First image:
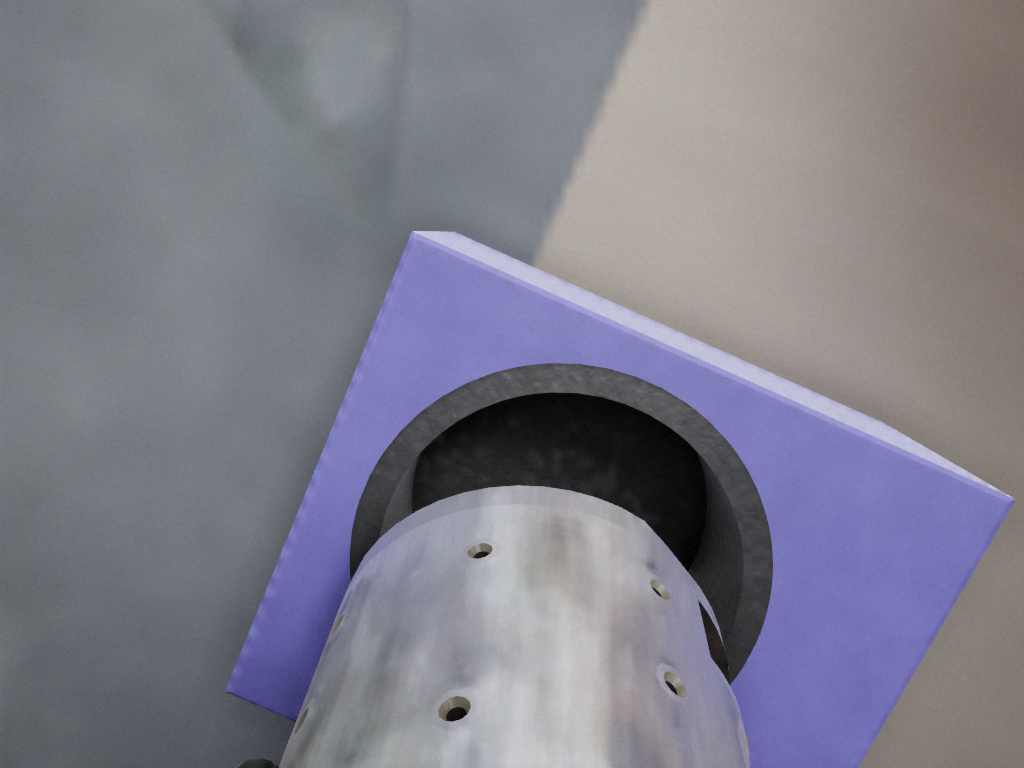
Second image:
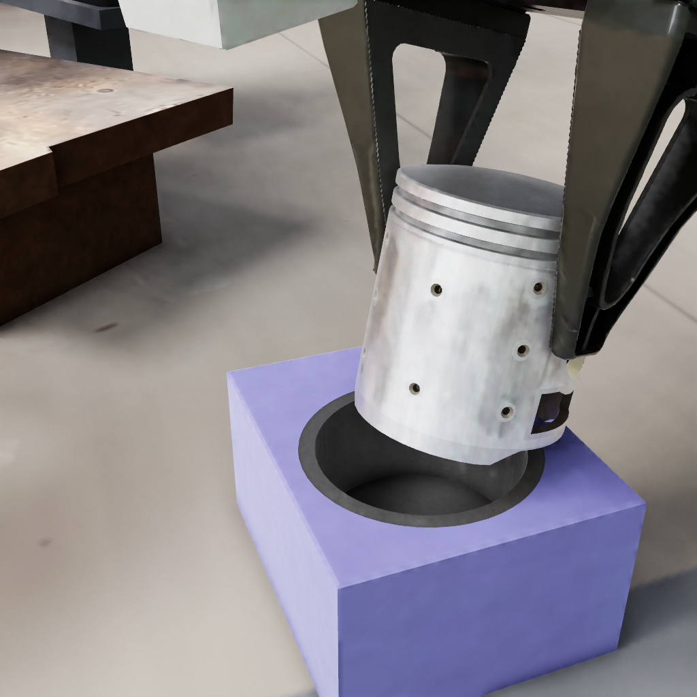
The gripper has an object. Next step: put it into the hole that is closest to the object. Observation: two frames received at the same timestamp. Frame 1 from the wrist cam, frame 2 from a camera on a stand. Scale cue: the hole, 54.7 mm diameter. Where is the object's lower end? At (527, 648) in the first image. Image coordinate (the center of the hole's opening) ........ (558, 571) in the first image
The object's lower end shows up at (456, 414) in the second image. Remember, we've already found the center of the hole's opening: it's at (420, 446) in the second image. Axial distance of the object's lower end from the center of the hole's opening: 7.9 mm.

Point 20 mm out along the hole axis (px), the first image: (559, 634)
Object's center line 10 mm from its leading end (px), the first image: (523, 701)
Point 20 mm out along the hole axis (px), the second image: (423, 380)
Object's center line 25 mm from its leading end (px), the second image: (477, 324)
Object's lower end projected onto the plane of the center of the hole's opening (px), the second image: (454, 439)
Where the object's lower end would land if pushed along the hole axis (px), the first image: (528, 623)
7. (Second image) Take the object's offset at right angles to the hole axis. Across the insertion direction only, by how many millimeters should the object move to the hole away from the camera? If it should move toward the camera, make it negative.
-3.8 mm
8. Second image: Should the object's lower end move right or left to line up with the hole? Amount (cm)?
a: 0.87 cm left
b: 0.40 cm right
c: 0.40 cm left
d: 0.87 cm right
a
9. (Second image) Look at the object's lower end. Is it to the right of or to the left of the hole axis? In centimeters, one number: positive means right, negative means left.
+0.87
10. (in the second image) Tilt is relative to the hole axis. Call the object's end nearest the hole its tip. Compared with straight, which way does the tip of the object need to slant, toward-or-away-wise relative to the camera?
Away from the camera
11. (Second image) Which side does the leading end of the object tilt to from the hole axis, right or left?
Left
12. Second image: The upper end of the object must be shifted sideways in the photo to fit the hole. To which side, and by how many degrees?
Left, 9°
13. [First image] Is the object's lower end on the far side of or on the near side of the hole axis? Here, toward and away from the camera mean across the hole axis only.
Far side
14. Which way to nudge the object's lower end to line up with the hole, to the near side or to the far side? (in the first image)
Near side
